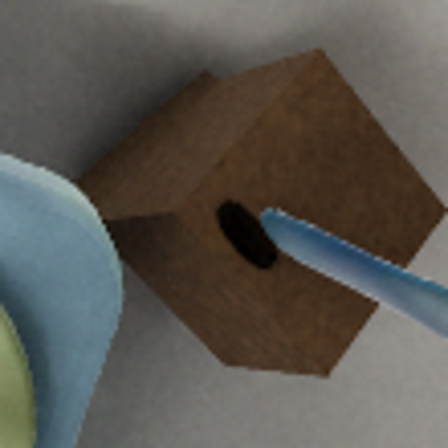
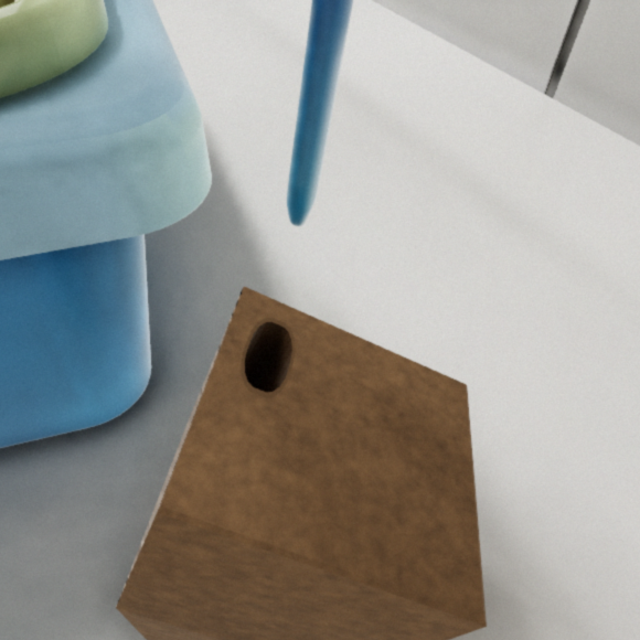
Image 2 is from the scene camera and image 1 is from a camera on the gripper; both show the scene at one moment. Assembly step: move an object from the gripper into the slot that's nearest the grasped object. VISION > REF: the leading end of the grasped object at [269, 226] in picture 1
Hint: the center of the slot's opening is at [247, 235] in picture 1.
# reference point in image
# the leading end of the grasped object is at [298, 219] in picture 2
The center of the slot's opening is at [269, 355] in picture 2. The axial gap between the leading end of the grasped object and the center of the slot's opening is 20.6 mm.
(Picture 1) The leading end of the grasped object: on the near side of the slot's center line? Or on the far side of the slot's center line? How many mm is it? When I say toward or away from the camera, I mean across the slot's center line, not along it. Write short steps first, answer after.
Picture 1: leading end at [269, 226], slot at [247, 235]
Picture 2: leading end at [298, 219], slot at [269, 355]
Let g be the gap along the axis, d the offset away from picture 1's camera, and s the offset downward in picture 1
s ≈ -1.2 mm
In picture 1 it looks 4.0 mm out along the axis: 0.49 g + 0.87 d = 4.0
In picture 2 it looks 18.3 mm out along the axis: 0.73 g - 0.37 d - 0.58 s = 18.3
Solving: g = 20.6 mm, d = -7.0 mm
Answer: 7.0 mm to the near side
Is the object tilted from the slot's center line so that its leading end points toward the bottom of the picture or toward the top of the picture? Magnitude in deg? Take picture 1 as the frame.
14 degrees up
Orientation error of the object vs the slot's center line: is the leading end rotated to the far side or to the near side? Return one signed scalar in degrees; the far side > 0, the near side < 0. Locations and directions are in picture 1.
7
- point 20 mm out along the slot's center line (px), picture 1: [302, 230]
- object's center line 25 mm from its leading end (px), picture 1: [335, 259]
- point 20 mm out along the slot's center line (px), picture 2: [321, 258]
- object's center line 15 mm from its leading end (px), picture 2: [316, 104]
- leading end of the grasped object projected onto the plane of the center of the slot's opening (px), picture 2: [251, 323]
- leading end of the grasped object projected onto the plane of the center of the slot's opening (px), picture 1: [214, 231]
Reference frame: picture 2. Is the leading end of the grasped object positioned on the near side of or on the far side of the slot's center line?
far side
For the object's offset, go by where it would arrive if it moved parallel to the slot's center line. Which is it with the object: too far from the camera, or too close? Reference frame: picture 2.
Too far from the camera, 5.0 mm.
